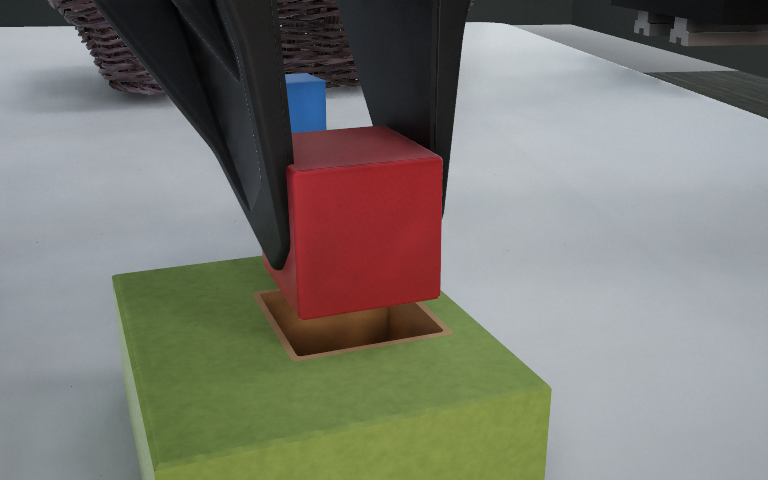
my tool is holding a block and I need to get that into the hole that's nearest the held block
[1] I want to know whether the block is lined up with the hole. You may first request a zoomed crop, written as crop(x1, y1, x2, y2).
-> crop(210, 120, 510, 420)
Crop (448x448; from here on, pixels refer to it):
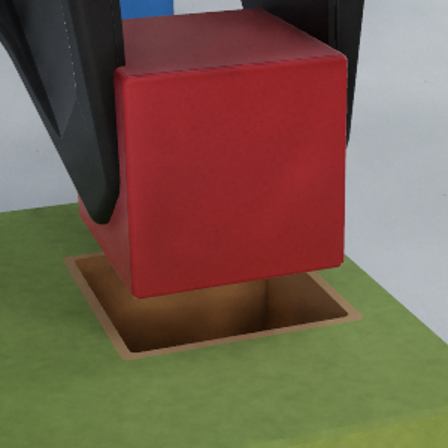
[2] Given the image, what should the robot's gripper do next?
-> Shift the block 0.6 mm toward the viewer. Then push it straight in.
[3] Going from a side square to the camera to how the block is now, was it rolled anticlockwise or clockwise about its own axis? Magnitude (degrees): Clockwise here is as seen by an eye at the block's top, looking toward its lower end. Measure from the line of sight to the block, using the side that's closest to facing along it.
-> 18 deg anticlockwise
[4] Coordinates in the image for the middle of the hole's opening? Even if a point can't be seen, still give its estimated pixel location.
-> (205, 286)
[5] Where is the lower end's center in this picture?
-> (205, 242)
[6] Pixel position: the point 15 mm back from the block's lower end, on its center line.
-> (203, 137)
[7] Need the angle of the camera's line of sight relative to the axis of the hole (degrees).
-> 65
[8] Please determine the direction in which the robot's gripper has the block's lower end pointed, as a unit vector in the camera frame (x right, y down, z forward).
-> [0.00, 0.94, 0.34]
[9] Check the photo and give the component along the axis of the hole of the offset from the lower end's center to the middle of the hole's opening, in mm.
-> 6.4
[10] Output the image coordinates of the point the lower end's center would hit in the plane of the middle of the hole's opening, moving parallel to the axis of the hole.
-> (206, 284)
